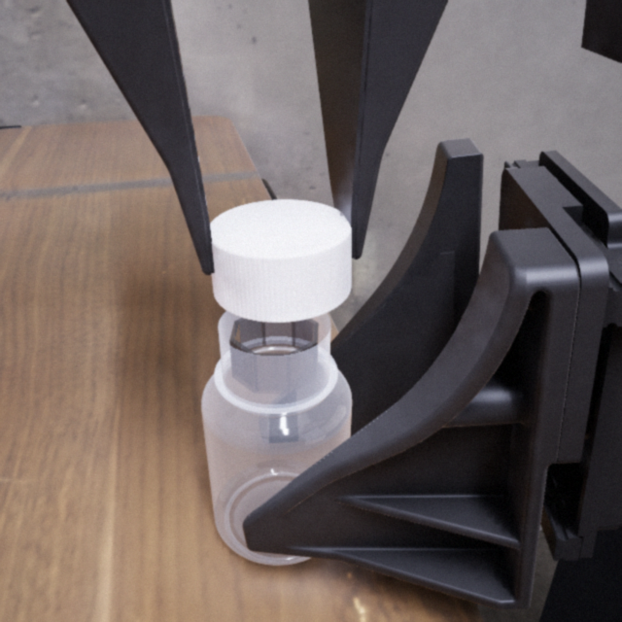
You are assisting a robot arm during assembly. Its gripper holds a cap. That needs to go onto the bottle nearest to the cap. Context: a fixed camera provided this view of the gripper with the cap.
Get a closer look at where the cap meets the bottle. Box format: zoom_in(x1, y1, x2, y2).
zoom_in(190, 200, 420, 430)
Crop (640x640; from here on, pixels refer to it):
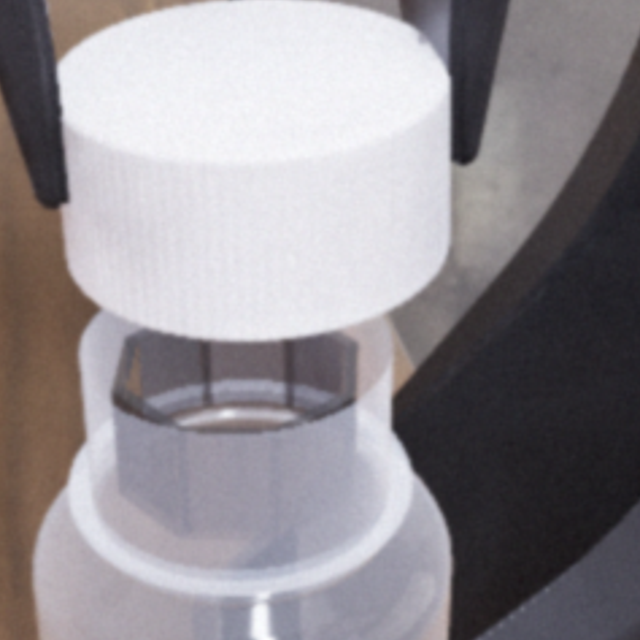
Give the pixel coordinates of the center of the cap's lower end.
[258, 240]
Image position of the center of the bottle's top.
[236, 365]
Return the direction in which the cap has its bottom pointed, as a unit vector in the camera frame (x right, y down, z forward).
[0.02, 0.86, 0.52]
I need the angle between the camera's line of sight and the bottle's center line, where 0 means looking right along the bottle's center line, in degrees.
57°
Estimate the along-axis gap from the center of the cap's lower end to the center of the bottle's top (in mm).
15 mm
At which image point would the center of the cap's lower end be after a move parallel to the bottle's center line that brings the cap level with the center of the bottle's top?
[262, 372]
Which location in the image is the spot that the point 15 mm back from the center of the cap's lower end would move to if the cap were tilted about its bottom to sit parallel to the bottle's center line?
[254, 97]
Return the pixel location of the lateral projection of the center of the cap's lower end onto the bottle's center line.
[231, 233]
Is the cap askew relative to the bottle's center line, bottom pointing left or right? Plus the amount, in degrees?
Right, 1°
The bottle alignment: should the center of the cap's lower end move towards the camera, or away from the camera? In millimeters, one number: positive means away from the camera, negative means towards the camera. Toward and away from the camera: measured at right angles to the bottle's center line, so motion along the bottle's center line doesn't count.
2
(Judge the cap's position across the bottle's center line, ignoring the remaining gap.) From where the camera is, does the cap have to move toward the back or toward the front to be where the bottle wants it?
back
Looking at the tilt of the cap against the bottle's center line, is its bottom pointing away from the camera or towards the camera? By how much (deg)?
0°
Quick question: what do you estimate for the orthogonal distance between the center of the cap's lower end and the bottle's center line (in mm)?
3 mm
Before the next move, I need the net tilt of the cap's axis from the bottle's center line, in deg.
1°
